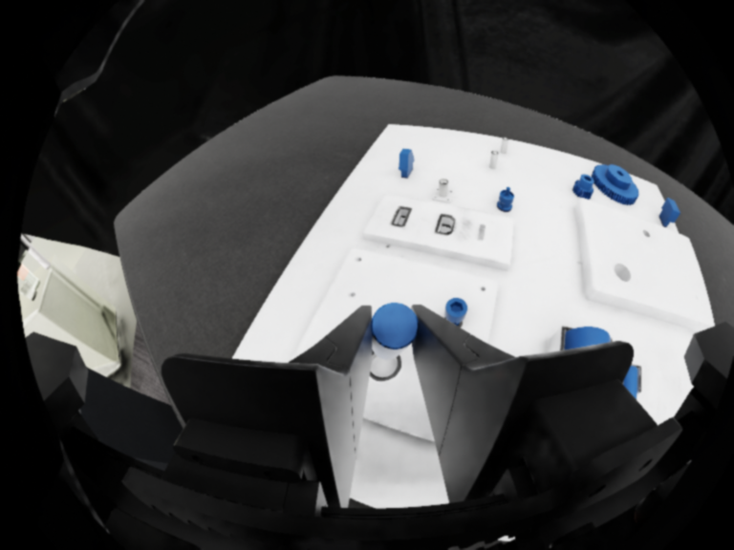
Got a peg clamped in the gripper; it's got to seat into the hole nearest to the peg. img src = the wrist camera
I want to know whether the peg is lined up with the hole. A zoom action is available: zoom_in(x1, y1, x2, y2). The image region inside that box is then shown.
zoom_in(300, 270, 470, 440)
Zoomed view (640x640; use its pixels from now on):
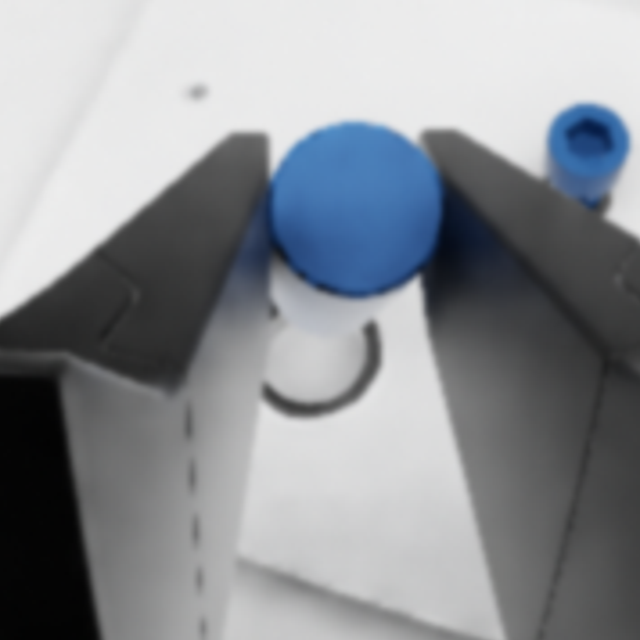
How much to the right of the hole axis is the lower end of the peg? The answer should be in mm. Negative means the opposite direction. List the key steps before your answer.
Bottom at [328, 277], hole at [311, 351]
Gap along the axis ≈ 27.1 mm
Pushed straight in, it lands at [344, 341]
Its miss has a component of 33.8 px to the right
Scale that way ≈ 6.49 px/mm
Offset = 33.8 / 6.49 = 5.2 mm
Final answer: 5.2
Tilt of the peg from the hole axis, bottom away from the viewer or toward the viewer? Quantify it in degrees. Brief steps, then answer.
Bottom at [328, 277]
30 mm back along its center line: [343, 242]
If it were straight, that would be at [303, 175]
The difference has a component of 70.0 px toward the viewer
At about 8.47 px/mm, that's 70.0 / 8.47 = 8.3 mm
Its top leans asin(8.3 / 30) = 16° that way, so its bottom points away from the viewer
Final answer: Away, 16 degrees
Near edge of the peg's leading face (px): [344, 335]
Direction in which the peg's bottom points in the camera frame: [0.02, 0.36, 0.93]
